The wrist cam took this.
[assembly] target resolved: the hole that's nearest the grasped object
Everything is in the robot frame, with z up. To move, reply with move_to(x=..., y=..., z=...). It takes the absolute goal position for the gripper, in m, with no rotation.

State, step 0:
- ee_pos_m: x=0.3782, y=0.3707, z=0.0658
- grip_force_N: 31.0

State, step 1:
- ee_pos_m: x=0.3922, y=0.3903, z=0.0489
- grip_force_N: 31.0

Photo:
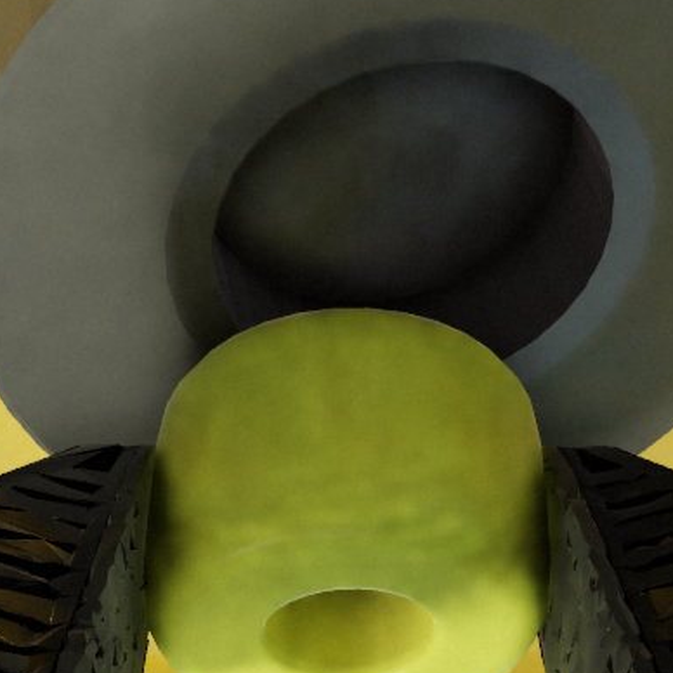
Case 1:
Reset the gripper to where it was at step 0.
move_to(x=0.3782, y=0.3707, z=0.0658)
